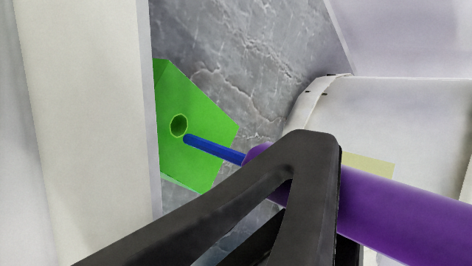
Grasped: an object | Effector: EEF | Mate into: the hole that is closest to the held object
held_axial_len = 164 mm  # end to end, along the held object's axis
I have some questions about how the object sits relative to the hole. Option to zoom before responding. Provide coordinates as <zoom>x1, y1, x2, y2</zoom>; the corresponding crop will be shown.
<zoom>150, 80, 250, 180</zoom>
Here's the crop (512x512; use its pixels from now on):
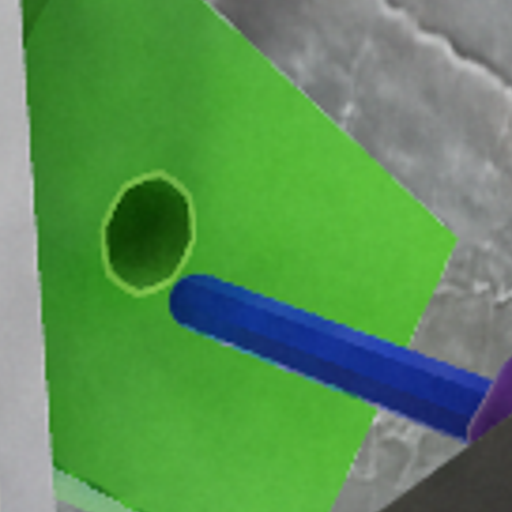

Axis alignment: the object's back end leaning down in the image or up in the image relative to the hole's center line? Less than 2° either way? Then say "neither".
down

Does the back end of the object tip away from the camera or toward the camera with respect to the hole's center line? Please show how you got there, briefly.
If it were straight, the object would be seen about 45° from end-on
It's seen about 37° from end-on
Its back end leans 45 - 37 = 8° toward the camera, so its leading end points away from the camera
So: toward

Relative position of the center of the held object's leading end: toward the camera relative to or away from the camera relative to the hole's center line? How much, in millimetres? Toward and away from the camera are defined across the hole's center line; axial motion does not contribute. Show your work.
Leading end at (181, 295), hole at (149, 233)
Gap along the axis ≈ 2.4 mm
Pushed straight in, it lands at (163, 290)
Its miss has a component of 28.8 px away from the camera
Scale that way ≈ 8.33 px/mm
Offset = 28.8 / 8.33 = 3.5 mm
So: away, 3.5 mm

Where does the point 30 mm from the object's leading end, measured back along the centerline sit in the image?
(402, 382)

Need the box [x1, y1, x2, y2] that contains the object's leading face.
[159, 270, 202, 321]

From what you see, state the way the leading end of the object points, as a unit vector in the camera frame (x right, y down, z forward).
[-0.66, -0.21, 0.72]

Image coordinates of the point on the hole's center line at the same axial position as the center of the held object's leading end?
(167, 238)
